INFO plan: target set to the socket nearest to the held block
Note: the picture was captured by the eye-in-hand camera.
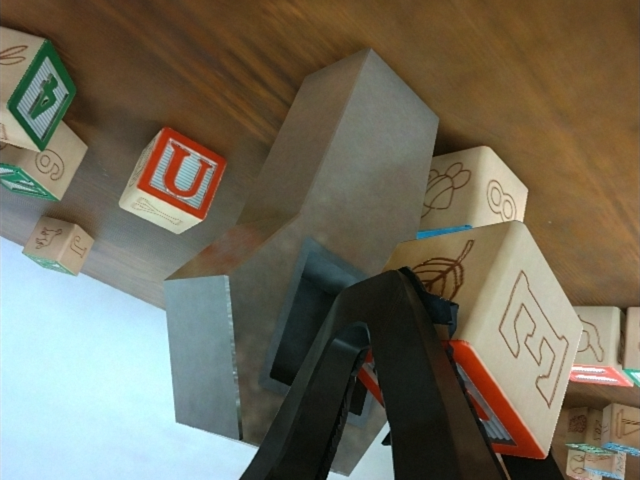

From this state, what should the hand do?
Tilt the held block's tail end 3° down in the image, pivoting on its leading end. Twist it 21° counterclockwise, as seen from its tail end. Then push it straight in.
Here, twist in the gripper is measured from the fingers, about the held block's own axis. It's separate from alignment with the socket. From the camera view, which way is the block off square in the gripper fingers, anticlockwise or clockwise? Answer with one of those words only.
clockwise
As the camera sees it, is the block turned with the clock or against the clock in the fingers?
with
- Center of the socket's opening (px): (336, 334)
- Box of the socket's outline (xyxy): [268, 248, 390, 416]
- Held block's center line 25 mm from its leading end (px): (510, 335)
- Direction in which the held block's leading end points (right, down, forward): [-0.67, 0.16, 0.73]
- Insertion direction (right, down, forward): [-0.67, 0.10, 0.73]
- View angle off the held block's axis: 50°
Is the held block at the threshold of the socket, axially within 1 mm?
No
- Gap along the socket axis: 20.2 mm
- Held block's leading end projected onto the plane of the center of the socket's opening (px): (336, 336)
